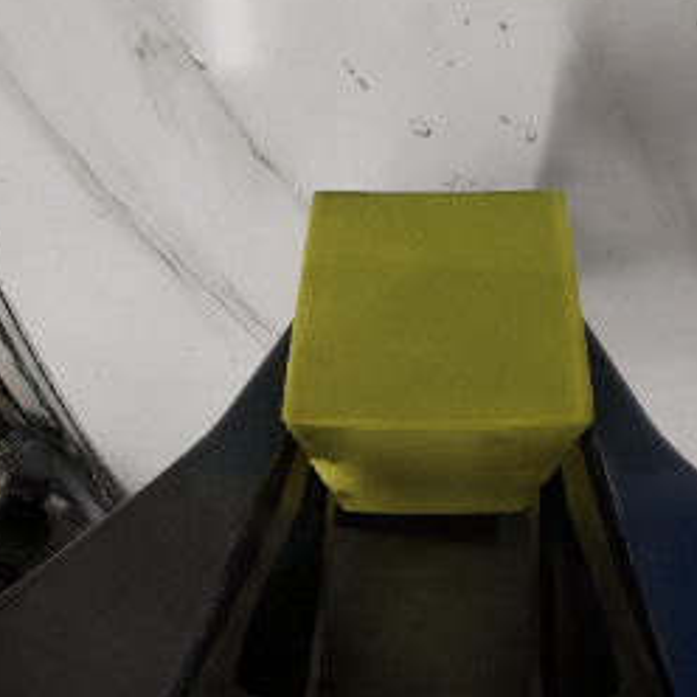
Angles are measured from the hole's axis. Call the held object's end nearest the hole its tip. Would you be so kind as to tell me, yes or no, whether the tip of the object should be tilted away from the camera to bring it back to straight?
No

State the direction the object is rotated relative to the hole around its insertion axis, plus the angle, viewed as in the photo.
counterclockwise, 7°

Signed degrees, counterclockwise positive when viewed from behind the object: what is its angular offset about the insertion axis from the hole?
+7

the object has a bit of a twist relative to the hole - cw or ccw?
ccw

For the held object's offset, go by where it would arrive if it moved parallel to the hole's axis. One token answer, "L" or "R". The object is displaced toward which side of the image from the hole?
R

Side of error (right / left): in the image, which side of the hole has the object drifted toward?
Right
